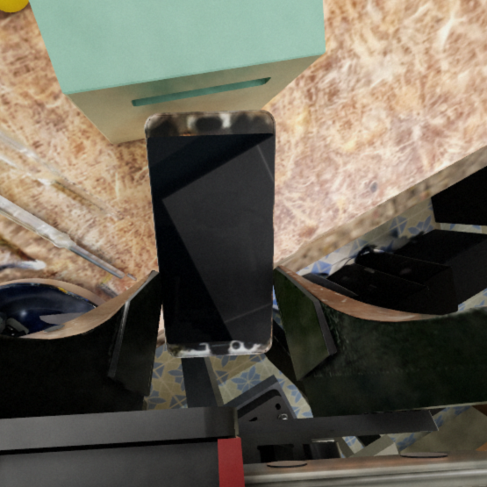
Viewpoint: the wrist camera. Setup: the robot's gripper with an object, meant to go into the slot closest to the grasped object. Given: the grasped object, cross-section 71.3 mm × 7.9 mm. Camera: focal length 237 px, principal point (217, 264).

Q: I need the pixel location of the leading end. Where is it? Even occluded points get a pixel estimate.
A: (209, 113)

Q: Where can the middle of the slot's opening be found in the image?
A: (203, 91)

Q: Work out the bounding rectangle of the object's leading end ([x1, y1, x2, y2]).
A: [149, 108, 268, 117]

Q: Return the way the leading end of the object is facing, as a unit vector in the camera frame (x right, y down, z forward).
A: [-0.04, -0.97, -0.23]

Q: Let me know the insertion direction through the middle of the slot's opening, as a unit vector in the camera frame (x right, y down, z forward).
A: [-0.21, -0.92, -0.32]

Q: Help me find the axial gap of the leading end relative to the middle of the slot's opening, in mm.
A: 8.6

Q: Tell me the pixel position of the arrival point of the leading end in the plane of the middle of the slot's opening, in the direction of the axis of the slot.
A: (206, 94)

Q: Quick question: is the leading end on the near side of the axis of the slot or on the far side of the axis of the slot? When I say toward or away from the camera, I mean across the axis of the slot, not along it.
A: Far side

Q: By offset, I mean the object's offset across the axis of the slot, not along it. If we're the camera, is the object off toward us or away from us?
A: away from us

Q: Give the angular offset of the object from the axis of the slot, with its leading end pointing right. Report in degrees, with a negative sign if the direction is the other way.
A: +10

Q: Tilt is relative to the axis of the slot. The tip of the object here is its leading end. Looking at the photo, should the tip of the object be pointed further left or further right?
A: It should be pointed further left.

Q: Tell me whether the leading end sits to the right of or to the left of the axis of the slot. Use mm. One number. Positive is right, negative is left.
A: +1.3

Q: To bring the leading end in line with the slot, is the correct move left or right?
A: Left

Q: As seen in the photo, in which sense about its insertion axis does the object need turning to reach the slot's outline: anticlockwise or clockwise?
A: clockwise

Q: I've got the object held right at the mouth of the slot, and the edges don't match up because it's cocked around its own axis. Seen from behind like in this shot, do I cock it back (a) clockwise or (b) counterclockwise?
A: a

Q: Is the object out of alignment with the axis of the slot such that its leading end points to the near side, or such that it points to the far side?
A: Far side

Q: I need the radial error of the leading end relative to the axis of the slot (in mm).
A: 5.6
